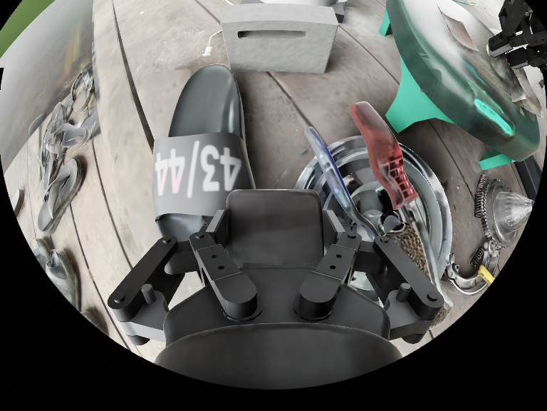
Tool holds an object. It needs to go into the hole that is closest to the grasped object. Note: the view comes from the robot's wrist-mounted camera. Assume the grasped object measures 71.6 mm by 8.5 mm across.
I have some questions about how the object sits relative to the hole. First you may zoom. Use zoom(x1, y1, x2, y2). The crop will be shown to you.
zoom(90, 0, 410, 320)
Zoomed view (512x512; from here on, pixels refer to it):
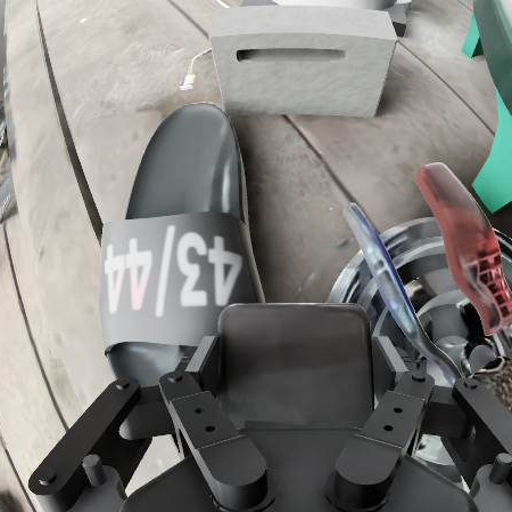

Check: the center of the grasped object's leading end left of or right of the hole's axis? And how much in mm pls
left, 0.2 mm

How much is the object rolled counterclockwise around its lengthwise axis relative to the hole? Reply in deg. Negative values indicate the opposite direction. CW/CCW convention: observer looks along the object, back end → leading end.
0

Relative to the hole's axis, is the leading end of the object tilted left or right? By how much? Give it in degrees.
0 degrees

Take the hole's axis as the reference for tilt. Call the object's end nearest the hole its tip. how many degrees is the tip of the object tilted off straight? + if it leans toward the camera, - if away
-7°

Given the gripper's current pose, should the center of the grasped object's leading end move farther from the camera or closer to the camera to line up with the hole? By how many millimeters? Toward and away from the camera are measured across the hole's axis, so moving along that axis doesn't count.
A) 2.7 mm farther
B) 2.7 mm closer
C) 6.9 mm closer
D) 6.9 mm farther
C

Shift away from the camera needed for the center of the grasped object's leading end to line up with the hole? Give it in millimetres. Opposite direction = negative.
-6.9

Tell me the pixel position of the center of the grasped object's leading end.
[293, 303]

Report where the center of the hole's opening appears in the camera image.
[292, 54]

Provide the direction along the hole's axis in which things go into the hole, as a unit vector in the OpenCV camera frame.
[-0.01, -0.99, 0.16]

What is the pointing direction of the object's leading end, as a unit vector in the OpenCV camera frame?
[-0.01, -0.96, 0.28]

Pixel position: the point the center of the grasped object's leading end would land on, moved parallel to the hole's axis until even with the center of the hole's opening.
[292, 62]

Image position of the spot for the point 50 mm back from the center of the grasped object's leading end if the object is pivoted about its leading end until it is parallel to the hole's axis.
[294, 411]

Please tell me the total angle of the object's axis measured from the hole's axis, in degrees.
7 degrees
